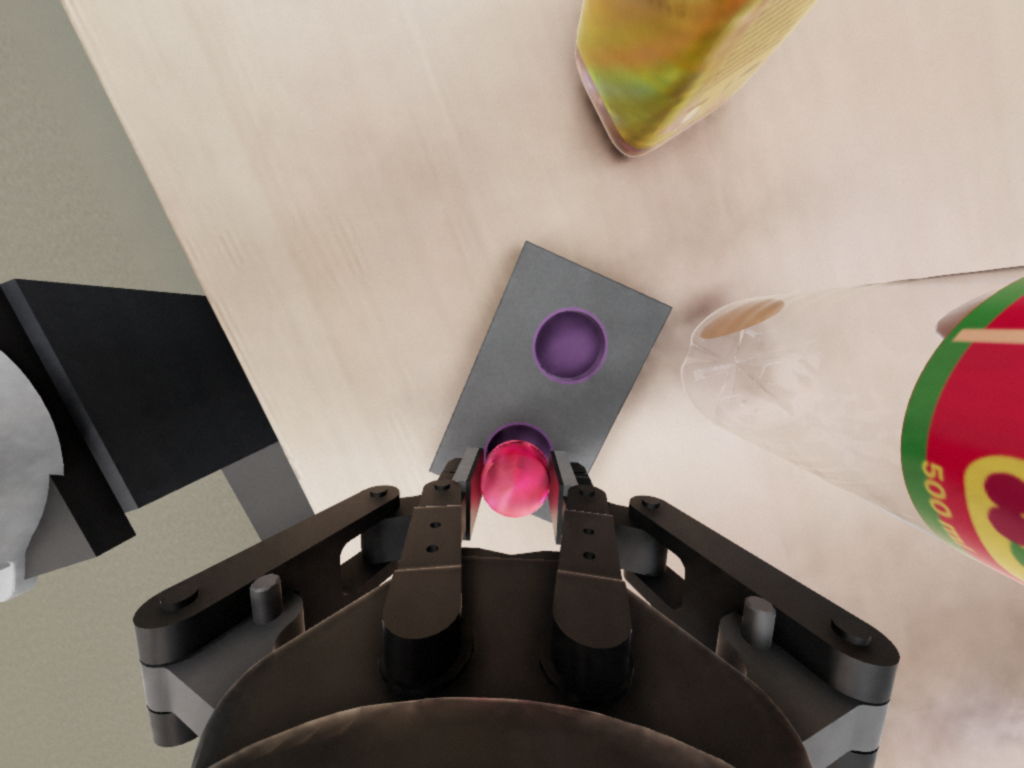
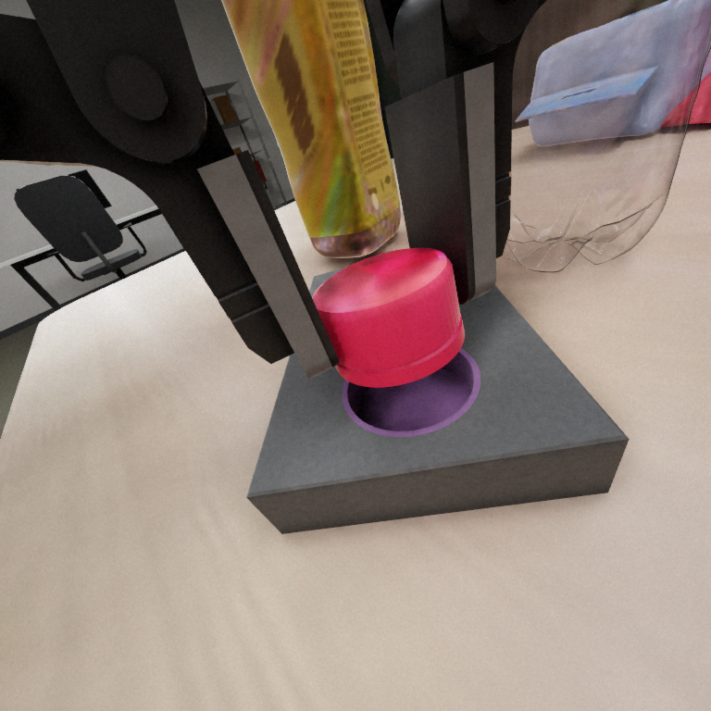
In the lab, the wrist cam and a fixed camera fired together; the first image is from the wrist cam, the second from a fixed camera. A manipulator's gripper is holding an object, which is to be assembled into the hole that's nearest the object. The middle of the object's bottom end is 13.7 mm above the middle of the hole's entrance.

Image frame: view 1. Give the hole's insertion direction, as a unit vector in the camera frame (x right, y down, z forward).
[0.03, -0.17, 0.99]
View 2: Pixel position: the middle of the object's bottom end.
(396, 342)
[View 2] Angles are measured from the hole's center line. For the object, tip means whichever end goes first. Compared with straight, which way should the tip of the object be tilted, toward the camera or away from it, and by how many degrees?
Away from the camera, 3.0°
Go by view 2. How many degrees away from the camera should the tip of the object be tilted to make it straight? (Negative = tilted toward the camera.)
3.0°
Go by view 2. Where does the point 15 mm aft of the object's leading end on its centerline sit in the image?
(378, 283)
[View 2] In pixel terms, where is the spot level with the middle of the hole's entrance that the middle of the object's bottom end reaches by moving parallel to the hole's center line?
(407, 385)
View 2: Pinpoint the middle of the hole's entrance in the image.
(406, 379)
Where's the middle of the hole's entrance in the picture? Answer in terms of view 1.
(518, 456)
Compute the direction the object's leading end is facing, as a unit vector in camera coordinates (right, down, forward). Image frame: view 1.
[0.04, -0.11, 0.99]
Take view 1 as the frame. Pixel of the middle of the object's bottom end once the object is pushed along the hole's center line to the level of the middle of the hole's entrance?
(516, 460)
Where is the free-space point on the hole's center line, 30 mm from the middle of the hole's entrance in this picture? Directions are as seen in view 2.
(380, 273)
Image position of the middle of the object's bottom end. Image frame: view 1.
(516, 471)
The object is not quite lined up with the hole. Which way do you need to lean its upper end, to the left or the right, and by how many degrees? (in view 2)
To the right, 1.9°
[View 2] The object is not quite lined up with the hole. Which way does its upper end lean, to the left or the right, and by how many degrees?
To the left, 1.9°
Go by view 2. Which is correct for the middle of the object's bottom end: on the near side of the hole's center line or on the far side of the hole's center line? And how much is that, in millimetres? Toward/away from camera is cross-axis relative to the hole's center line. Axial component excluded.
near side, 2.2 mm
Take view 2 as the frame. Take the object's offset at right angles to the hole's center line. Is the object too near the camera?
Yes
